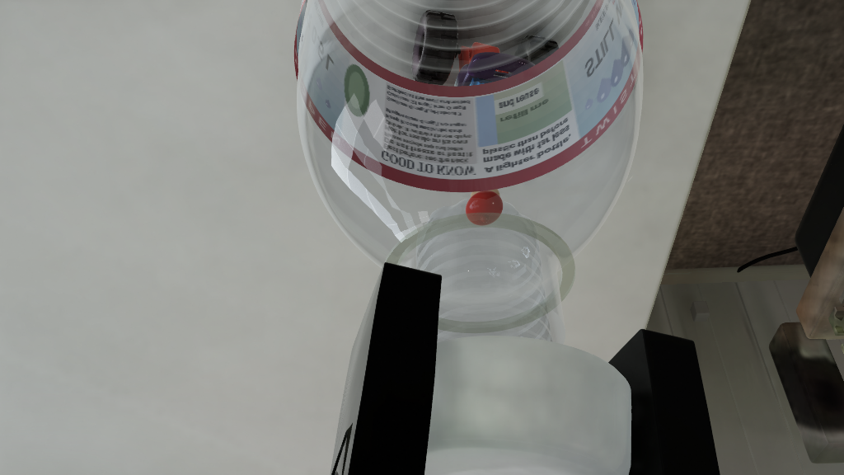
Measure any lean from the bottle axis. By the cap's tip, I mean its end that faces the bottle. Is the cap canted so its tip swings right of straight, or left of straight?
Right
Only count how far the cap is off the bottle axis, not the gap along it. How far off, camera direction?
2.2 mm too close to the camera.
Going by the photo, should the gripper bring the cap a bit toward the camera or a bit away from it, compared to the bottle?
A bit away from the camera, 2.2 mm.
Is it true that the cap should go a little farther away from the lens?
Yes
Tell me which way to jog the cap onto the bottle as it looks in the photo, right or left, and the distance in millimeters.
Left, 3.5 millimeters
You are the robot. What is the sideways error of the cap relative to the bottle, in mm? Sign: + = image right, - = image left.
+3.5 mm
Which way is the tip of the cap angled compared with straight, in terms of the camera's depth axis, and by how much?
Toward the camera, 6.9°
